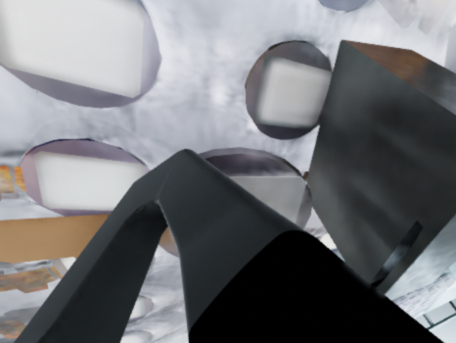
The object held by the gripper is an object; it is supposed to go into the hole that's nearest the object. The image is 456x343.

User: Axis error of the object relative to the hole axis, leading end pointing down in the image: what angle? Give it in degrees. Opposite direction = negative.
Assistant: 4

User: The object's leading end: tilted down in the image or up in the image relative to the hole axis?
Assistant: Down

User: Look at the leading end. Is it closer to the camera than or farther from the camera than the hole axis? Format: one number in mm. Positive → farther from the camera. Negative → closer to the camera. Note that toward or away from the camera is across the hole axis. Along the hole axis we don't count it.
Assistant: -10.9

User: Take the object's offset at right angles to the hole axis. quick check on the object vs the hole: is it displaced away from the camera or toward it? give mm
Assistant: toward the camera, 10.9 mm

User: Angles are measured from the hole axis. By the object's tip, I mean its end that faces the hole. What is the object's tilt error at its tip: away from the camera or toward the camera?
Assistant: The tip is off by 3° toward the camera.

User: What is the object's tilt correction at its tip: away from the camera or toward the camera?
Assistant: The tip needs 3° away from the camera.

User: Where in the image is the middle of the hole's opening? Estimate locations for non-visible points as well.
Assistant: (392, 260)

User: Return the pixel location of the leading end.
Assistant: (310, 210)

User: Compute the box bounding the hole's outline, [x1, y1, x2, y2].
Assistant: [370, 220, 422, 289]

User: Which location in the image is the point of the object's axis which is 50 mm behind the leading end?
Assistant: (104, 235)

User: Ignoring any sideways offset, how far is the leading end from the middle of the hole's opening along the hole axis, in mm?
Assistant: 33.7 mm

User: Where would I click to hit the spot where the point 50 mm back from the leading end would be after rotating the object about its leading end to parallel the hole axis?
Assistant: (102, 250)

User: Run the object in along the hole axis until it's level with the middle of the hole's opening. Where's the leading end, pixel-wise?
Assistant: (394, 195)

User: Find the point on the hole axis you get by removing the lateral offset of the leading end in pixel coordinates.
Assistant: (315, 286)
